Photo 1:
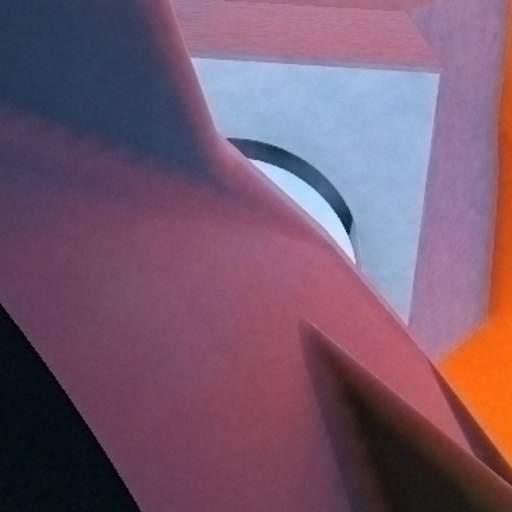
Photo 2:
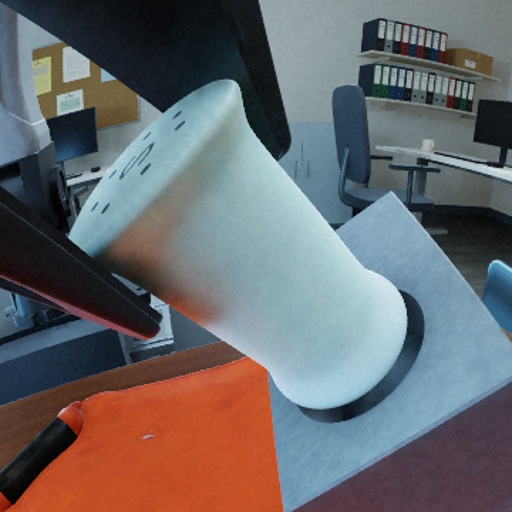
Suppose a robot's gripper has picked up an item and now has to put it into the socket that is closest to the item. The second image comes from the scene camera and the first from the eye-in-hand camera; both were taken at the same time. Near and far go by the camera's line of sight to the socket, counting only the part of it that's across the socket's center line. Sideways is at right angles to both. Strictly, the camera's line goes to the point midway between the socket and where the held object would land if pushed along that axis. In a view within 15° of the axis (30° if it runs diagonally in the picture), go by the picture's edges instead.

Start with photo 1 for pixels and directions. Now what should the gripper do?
Tilt the item's back end 5.3° right and 11.2° farther from the camera, pivoting on its leading end. Then slide it straight in.
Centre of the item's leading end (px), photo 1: (232, 279)
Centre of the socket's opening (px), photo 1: (231, 261)
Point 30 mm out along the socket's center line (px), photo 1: (207, 397)
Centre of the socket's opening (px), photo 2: (352, 350)
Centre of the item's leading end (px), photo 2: (337, 338)
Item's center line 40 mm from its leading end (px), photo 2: (185, 202)
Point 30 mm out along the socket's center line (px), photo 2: (243, 251)
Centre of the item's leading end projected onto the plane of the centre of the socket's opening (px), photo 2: (350, 350)
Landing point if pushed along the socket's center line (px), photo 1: (234, 263)
